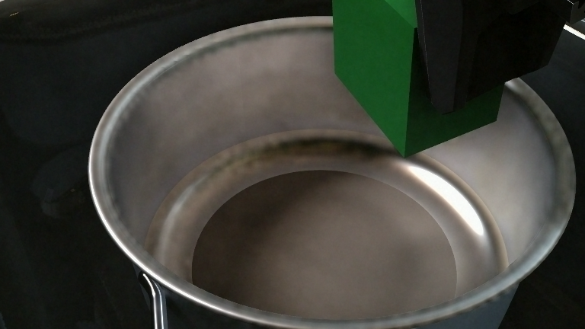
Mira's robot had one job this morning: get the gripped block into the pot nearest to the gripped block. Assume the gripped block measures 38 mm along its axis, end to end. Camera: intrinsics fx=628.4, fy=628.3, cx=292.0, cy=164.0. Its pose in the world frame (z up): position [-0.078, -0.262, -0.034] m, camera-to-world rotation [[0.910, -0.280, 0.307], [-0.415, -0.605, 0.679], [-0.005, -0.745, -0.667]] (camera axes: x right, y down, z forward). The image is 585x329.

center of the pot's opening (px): [328, 129]
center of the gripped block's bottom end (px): [411, 96]
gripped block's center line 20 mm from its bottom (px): [416, 33]
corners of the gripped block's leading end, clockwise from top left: [334, 73], [417, 43], [496, 121], [404, 158]
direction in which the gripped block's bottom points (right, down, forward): [0.08, 0.67, 0.73]
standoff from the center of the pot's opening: 5.0 mm
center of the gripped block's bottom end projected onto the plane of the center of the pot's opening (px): [409, 111]
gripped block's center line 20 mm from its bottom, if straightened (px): [421, 28]
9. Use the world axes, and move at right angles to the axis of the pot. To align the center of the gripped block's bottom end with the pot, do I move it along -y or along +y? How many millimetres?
+y, 2.0 mm
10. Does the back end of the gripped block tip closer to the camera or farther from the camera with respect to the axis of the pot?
closer
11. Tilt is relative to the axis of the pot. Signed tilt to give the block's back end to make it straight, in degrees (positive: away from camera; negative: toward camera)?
+6°
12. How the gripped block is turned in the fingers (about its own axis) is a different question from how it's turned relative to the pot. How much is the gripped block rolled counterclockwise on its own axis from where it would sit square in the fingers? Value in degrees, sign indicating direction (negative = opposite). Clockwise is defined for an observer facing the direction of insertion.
0
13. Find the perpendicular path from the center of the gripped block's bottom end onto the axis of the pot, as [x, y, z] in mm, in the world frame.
[-23.4, 2.0, 0.0]
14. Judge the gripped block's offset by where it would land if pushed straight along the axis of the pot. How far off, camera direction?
11.1 mm too far from the camera.
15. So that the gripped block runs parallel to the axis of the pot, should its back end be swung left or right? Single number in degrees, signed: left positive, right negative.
-3
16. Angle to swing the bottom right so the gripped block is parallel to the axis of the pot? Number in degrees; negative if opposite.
-3
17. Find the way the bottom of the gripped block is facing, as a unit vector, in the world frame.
[0.11, 0.06, -0.99]
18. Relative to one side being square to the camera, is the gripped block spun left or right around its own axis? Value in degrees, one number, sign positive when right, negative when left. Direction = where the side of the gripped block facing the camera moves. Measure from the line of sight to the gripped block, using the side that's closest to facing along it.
35
